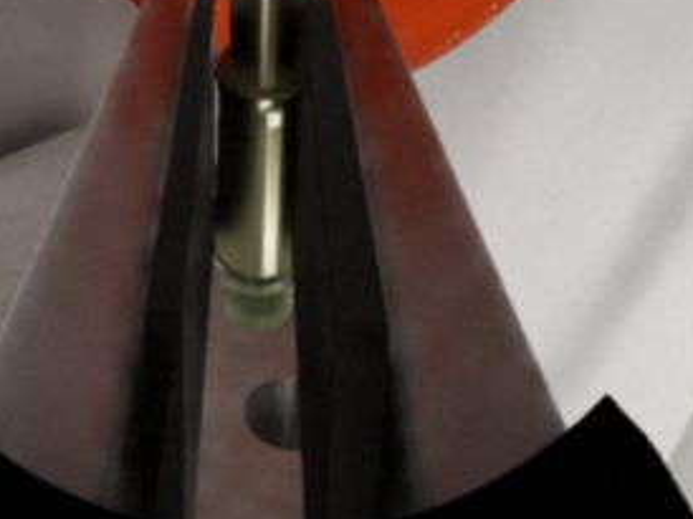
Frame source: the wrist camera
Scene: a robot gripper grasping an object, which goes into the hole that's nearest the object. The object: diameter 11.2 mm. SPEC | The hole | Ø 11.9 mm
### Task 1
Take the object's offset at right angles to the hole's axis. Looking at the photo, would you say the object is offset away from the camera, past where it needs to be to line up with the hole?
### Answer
No
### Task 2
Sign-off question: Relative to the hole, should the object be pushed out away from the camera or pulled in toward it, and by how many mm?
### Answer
Out away from the camera, 3 mm
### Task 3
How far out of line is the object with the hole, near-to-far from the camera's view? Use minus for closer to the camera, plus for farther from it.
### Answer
-3 mm
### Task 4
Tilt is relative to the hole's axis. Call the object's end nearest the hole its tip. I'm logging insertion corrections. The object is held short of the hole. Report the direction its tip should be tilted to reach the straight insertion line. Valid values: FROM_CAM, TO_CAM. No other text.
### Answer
TO_CAM
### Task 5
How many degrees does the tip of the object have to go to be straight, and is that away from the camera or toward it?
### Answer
17°, toward the camera
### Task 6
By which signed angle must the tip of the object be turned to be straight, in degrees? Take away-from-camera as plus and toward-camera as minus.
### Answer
-17°
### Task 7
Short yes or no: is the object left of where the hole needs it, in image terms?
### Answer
Yes
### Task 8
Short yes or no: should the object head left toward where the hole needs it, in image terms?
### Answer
No
